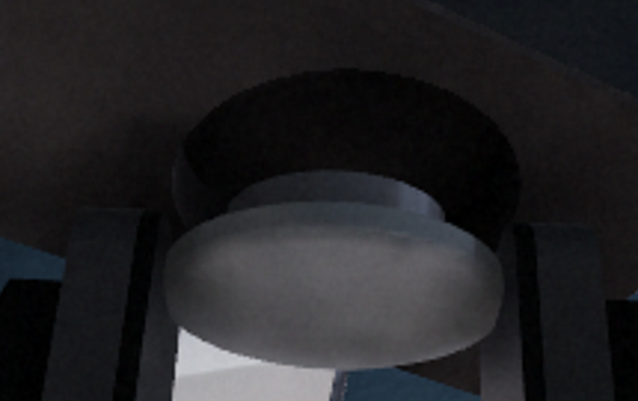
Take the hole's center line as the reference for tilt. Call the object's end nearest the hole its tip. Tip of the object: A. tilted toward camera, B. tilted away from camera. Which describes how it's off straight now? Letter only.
A

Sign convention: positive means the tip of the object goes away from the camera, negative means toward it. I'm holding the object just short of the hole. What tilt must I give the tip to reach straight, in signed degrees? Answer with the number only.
13

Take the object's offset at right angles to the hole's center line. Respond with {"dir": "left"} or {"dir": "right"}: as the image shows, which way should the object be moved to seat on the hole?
{"dir": "right"}
